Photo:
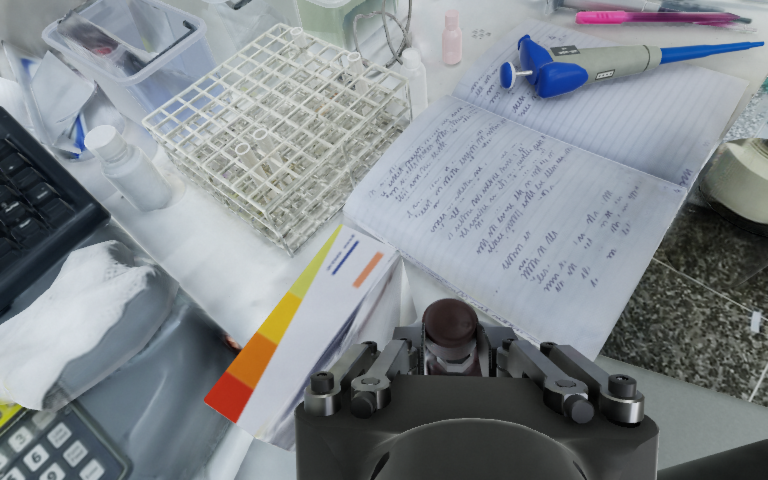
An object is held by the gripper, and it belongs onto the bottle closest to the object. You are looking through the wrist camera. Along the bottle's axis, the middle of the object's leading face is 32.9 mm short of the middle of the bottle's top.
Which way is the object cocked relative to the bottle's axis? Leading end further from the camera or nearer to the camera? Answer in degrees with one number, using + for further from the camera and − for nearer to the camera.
-7
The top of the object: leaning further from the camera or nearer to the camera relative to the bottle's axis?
Further
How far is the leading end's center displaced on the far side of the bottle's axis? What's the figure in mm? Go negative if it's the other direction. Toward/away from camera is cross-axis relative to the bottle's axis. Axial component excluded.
-4.9
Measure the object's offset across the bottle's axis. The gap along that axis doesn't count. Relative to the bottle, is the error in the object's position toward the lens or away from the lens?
Toward the lens
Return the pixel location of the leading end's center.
(450, 335)
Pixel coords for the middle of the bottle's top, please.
(455, 348)
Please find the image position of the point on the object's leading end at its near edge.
(450, 360)
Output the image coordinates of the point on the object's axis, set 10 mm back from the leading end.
(450, 325)
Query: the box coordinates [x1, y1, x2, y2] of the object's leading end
[423, 311, 477, 360]
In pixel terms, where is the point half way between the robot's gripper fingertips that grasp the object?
(449, 325)
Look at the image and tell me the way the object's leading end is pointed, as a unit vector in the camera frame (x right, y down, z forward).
[0.10, 0.63, 0.77]
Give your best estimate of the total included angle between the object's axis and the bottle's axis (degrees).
7°
